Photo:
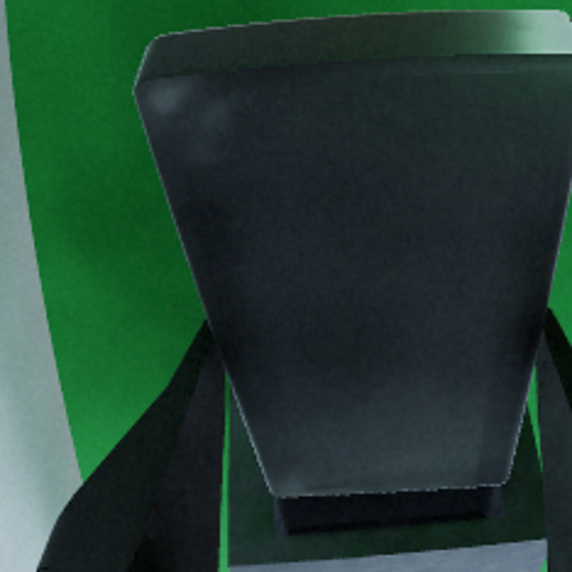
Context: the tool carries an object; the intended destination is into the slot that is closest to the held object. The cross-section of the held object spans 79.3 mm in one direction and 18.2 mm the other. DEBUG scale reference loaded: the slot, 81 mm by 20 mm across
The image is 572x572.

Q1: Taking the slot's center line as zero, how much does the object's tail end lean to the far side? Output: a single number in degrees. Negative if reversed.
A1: 0
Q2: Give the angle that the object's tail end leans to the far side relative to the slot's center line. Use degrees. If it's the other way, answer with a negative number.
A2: 0
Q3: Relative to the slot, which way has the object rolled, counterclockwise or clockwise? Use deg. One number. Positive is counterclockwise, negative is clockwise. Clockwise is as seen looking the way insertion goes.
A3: -2
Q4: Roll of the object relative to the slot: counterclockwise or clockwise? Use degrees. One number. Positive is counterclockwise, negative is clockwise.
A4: -2
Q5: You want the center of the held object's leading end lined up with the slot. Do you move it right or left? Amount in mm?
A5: Left, 0.2 mm
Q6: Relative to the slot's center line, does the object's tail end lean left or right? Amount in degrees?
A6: Left, 1 degree
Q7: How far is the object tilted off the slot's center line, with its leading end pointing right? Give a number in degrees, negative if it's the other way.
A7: 1
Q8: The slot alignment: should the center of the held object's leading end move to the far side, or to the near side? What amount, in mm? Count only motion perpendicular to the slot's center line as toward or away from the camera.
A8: Near side, 3.3 mm
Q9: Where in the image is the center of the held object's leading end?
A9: (388, 470)
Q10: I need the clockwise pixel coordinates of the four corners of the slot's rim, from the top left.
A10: (273, 485), (496, 466), (505, 516), (274, 536)
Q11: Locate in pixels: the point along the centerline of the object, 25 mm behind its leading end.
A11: (386, 433)
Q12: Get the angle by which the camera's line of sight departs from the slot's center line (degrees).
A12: 24 degrees
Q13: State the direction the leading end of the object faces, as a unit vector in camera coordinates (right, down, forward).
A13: [0.05, 0.55, 0.84]
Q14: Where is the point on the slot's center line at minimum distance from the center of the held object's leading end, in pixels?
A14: (387, 479)
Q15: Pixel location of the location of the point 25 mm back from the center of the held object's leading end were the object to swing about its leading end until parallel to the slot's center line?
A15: (388, 433)
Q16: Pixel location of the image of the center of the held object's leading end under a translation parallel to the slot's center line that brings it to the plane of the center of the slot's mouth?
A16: (388, 493)
